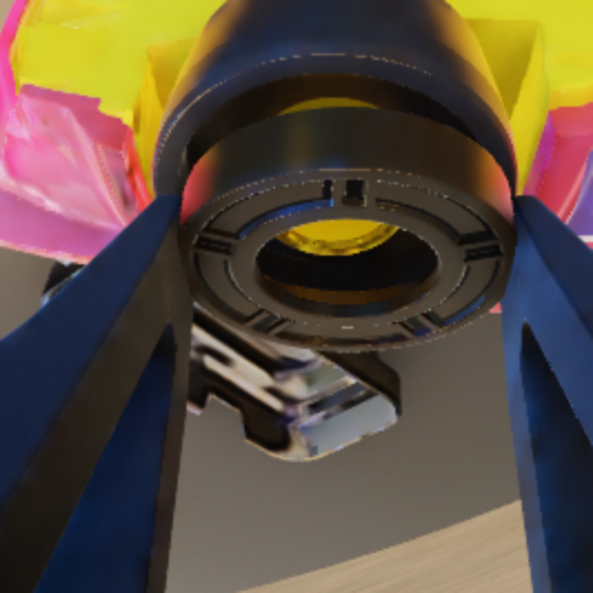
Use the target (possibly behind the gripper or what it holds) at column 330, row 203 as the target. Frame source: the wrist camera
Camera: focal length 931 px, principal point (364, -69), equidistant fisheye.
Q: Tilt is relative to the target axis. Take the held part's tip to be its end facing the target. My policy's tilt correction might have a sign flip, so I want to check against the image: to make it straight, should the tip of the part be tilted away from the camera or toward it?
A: The tip should be tilted away from the camera.
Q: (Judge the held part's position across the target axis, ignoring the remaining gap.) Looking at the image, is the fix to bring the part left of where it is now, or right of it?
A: The fix is to bring it left.
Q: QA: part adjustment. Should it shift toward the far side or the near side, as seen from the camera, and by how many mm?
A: Far side, 4.9 mm
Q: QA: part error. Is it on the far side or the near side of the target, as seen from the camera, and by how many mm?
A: Near side, 4.9 mm
